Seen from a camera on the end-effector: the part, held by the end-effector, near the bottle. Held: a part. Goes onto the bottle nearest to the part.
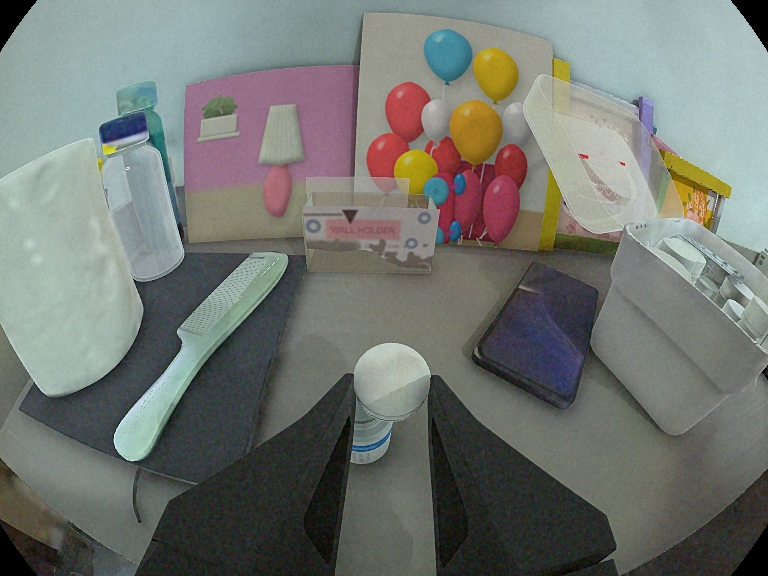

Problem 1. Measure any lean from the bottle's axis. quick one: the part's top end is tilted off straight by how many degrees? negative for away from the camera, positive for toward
+21°

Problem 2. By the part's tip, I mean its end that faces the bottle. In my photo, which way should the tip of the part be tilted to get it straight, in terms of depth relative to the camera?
Toward the camera

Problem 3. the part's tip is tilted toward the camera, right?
no

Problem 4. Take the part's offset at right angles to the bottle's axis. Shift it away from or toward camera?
Away

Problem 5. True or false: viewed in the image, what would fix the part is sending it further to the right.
False

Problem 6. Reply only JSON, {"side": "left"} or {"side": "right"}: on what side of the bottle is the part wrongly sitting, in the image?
{"side": "right"}
